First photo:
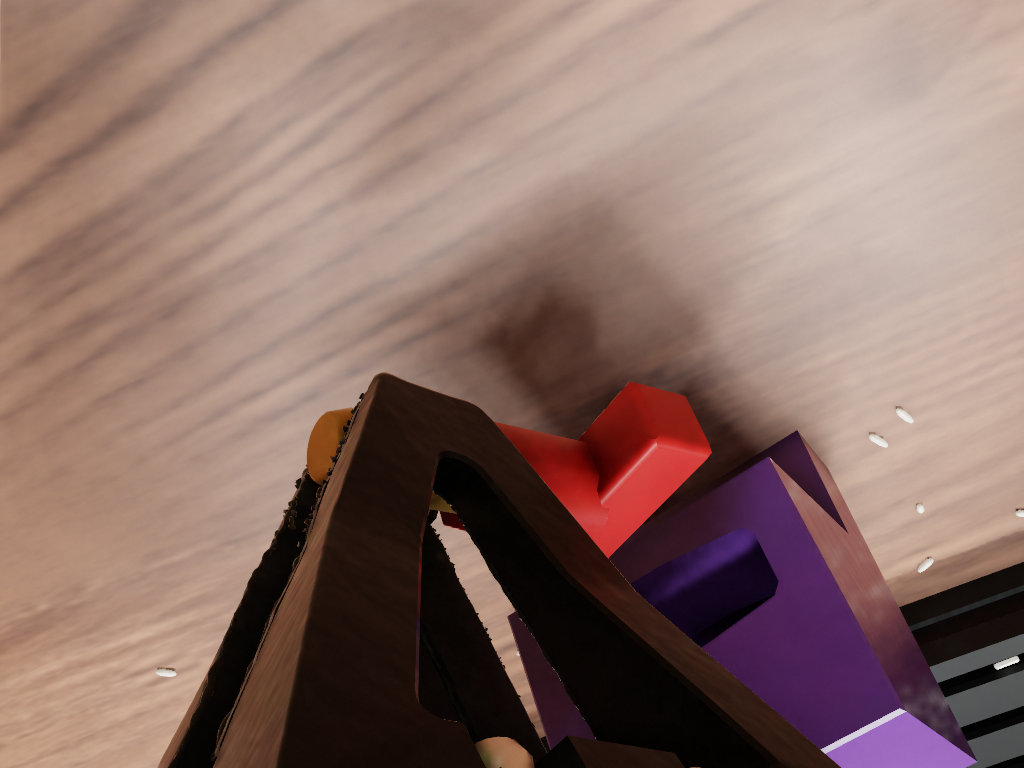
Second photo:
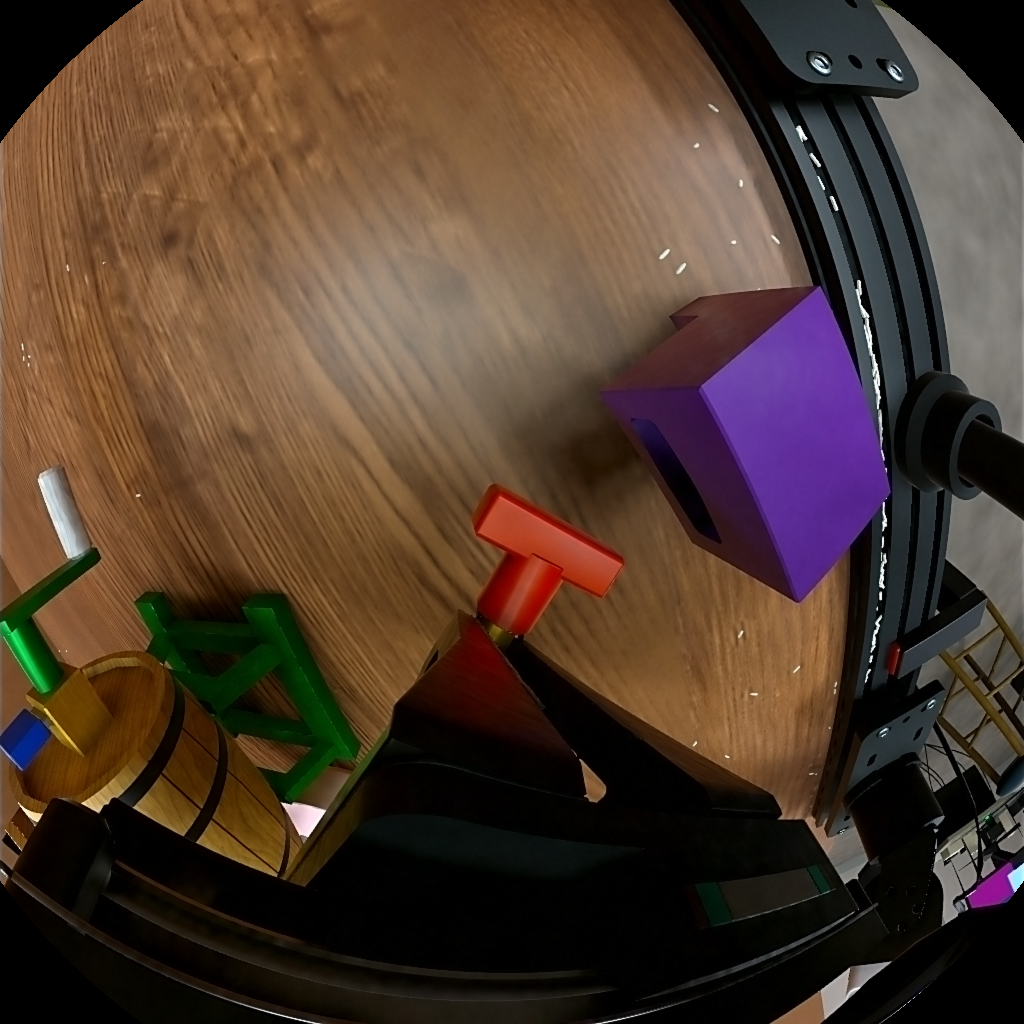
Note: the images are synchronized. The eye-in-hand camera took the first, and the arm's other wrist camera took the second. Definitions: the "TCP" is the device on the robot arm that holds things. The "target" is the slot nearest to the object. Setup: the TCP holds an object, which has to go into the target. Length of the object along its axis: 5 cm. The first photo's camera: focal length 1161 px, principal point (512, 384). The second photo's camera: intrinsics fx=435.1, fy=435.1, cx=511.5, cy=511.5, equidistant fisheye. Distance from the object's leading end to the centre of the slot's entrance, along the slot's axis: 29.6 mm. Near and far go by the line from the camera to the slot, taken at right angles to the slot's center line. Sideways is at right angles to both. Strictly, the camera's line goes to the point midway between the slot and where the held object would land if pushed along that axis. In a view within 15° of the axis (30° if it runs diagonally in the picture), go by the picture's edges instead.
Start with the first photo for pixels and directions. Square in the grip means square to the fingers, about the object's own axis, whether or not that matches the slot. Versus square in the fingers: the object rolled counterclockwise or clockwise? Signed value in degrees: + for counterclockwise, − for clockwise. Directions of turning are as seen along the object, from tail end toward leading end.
0.1
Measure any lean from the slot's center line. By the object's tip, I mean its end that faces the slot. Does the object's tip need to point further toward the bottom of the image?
Yes
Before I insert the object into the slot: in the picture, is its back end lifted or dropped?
Dropped
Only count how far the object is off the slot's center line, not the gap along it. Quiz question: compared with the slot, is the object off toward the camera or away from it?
Toward it
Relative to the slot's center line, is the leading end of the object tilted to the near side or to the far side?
near side
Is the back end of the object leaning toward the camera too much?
No
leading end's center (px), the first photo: (625, 503)
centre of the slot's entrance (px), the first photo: (664, 614)
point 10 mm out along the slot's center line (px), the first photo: (637, 598)
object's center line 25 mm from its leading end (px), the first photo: (488, 477)
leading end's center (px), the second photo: (561, 521)
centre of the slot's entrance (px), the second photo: (678, 482)
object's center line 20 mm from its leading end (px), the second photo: (519, 588)
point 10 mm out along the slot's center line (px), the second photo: (650, 507)
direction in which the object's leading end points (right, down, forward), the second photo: [0.51, -0.85, -0.14]
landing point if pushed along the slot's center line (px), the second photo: (651, 447)
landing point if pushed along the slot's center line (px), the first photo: (708, 563)
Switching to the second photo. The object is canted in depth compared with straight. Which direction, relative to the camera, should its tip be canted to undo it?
Away from the camera
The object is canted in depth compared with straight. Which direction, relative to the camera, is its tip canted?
Toward the camera
